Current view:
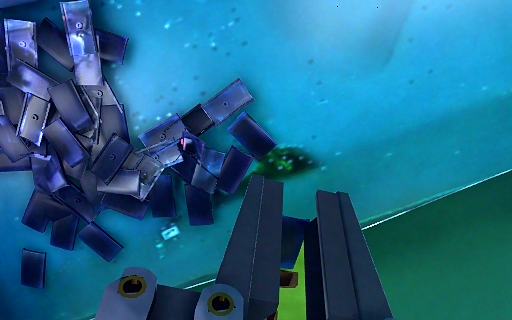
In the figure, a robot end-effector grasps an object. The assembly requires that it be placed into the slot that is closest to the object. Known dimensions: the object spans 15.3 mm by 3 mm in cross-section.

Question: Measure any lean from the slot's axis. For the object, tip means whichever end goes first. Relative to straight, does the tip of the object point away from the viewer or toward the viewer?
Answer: toward
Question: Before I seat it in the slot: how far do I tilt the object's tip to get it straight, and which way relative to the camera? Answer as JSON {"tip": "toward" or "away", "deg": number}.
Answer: {"tip": "away", "deg": 13}
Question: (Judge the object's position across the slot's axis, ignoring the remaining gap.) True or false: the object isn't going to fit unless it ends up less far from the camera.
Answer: True
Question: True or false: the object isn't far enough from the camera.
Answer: False
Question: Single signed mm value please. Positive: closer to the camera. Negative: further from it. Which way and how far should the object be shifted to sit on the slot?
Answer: 4.2
